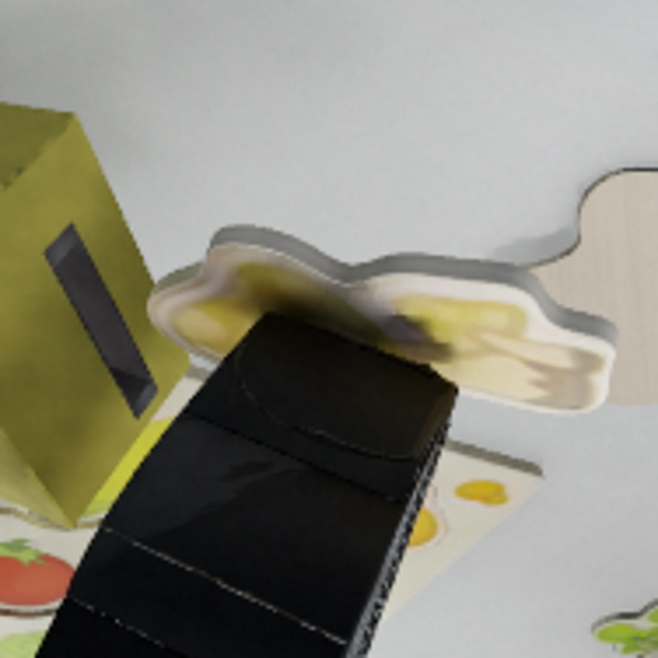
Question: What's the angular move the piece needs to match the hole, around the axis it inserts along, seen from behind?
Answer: 16 degrees clockwise
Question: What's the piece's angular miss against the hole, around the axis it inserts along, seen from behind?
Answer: 16 degrees counterclockwise
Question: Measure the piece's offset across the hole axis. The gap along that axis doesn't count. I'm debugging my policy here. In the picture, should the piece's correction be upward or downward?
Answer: Downward
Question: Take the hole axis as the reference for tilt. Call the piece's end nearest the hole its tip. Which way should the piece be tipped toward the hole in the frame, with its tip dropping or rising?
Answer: rising
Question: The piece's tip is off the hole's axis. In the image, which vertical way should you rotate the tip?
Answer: Up
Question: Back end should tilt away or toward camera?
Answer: away
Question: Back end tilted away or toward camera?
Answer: toward
